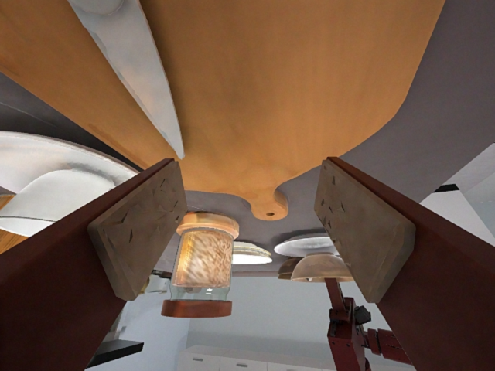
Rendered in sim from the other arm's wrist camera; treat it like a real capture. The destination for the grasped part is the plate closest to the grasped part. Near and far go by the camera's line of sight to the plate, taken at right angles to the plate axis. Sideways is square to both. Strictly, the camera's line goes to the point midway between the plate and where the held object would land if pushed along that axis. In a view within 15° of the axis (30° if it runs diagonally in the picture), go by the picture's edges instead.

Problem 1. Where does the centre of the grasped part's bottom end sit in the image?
(319, 254)
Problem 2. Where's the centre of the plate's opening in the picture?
(315, 249)
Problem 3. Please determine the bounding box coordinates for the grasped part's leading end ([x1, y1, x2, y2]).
[305, 251, 334, 257]
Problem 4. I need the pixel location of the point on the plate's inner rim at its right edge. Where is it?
(361, 246)
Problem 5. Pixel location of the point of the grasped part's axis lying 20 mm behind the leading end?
(321, 264)
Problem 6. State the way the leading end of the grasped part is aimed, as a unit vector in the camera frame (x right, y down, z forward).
[0.02, -0.84, 0.54]
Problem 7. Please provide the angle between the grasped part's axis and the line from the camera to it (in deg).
80
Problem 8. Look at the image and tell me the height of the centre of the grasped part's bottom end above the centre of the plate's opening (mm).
8
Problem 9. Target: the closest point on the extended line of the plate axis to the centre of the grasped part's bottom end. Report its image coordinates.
(316, 253)
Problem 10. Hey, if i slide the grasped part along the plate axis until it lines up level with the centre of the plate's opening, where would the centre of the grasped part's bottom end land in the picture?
(318, 250)
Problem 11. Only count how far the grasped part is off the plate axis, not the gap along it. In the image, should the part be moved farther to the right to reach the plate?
No
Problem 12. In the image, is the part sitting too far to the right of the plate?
Yes
